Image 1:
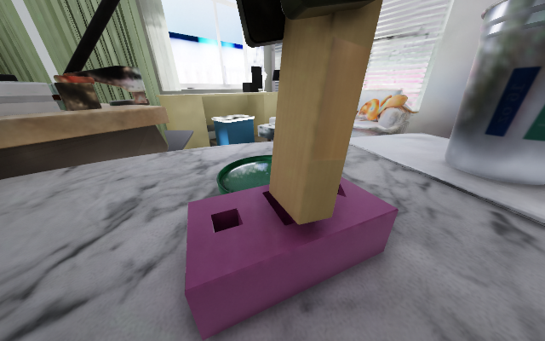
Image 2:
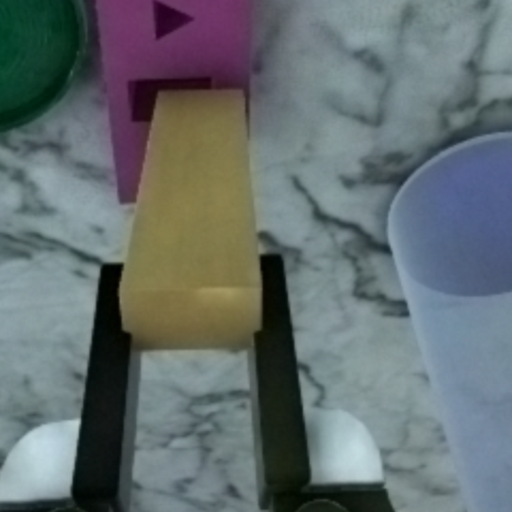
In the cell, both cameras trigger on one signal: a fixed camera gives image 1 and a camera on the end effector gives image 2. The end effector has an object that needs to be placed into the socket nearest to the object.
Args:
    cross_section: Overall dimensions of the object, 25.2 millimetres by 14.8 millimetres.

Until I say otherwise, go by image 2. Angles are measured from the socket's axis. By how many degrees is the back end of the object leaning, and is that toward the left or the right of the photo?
3°, toward the left.
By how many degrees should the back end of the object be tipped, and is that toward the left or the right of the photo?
3°, toward the right.
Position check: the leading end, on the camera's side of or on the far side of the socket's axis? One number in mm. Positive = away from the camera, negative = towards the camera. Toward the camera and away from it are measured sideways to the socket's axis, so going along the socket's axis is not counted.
0.3
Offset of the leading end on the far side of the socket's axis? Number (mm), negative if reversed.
0.3
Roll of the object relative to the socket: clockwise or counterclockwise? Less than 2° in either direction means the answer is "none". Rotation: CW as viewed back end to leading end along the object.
none
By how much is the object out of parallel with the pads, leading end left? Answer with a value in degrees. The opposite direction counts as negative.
-2
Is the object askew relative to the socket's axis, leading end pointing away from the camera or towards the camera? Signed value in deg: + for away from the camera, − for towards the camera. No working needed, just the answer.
8
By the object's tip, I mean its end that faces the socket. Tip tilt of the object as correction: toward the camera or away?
As correction, the tip should be tilted 8° toward the camera.
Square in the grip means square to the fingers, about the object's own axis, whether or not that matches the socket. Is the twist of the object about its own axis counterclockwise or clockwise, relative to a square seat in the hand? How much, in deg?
1° counterclockwise
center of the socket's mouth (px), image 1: (287, 202)
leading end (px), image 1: (296, 203)
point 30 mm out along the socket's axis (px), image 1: (289, 139)
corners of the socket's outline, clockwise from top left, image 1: (261, 192), (289, 186), (318, 214), (285, 225)
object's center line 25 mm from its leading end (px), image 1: (306, 142)
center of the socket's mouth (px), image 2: (172, 100)
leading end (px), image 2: (201, 111)
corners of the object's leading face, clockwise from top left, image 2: (158, 90), (243, 87), (243, 131), (160, 133)
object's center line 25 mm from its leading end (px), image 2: (199, 159)
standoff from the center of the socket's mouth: 5.4 mm
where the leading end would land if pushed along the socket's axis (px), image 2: (201, 100)
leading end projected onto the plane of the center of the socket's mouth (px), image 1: (296, 214)
